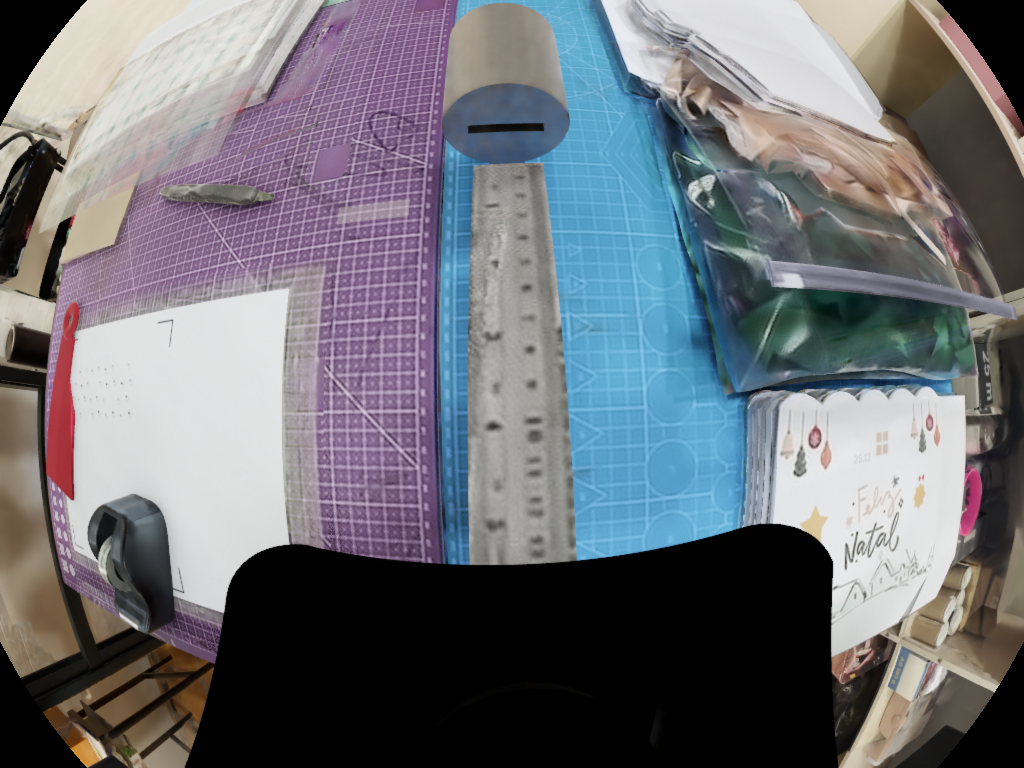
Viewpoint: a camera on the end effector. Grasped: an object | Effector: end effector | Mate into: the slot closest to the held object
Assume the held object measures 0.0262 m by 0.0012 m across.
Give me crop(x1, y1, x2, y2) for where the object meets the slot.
crop(320, 80, 640, 400)
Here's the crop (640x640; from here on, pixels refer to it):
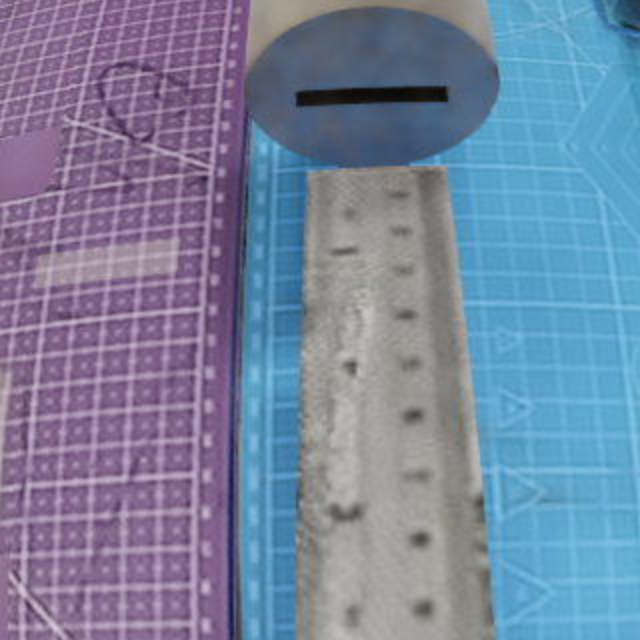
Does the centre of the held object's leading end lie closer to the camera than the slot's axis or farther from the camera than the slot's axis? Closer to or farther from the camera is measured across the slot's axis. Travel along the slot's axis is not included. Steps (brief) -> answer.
Leading end at (376, 169), slot at (372, 95)
Gap along the axis ≈ 16.2 mm
Pushed straight in, it lands at (373, 108)
Its miss has a component of 13.3 px farther from the camera
Scale that way ≈ 3.22 px/mm
Offset = 13.3 / 3.22 = 4.1 mm
=> farther
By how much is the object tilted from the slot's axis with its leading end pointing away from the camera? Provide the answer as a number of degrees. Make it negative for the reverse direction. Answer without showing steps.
13
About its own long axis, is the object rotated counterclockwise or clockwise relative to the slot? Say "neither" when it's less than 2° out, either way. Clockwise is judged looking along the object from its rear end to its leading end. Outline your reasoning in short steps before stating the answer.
Across its leading end, its midline runs from (307, 173) to (445, 167)
Matched to the slot, that would run from (307, 172) to (445, 168)
So it's rolled about 1° counterclockwise
=> neither
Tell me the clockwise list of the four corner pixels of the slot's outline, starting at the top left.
(294, 91), (449, 86), (447, 102), (296, 107)
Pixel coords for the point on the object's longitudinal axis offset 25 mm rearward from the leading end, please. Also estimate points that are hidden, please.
(380, 259)
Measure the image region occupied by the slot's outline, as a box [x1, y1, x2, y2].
[294, 86, 449, 107]
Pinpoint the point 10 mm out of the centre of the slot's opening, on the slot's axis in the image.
(373, 132)
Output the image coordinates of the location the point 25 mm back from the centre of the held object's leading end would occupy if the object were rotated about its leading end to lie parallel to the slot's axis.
(381, 279)
